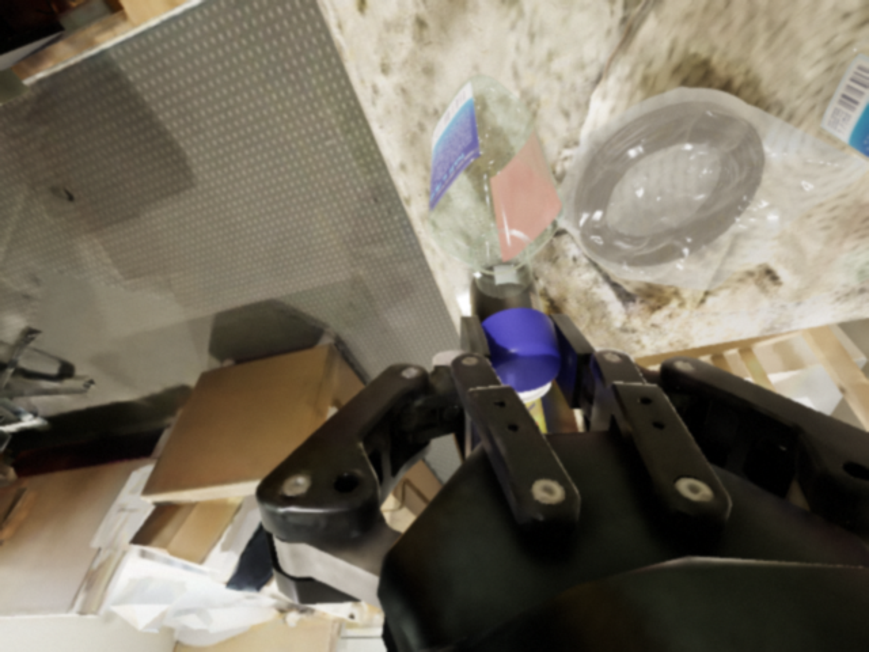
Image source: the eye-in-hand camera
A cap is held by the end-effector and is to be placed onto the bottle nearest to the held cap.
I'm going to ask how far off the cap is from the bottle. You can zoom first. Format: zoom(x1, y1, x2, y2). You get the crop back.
zoom(410, 210, 620, 420)
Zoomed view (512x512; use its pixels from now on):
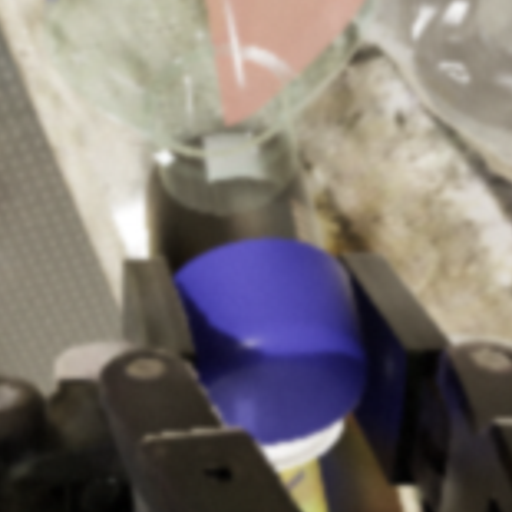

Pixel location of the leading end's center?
(253, 301)

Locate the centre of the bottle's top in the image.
(228, 164)

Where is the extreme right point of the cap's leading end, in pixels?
(350, 285)

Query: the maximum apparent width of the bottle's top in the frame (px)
141 px

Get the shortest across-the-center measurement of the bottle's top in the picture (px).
105 px

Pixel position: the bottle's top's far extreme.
(236, 214)

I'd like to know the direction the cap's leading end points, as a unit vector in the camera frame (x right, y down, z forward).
[-0.02, -0.76, 0.64]

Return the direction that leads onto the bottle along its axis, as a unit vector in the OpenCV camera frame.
[0.02, -0.73, 0.68]

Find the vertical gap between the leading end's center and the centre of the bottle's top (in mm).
32 mm

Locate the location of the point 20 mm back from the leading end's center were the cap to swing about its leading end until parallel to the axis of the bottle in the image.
(268, 400)

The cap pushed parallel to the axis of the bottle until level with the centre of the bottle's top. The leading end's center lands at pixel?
(233, 172)
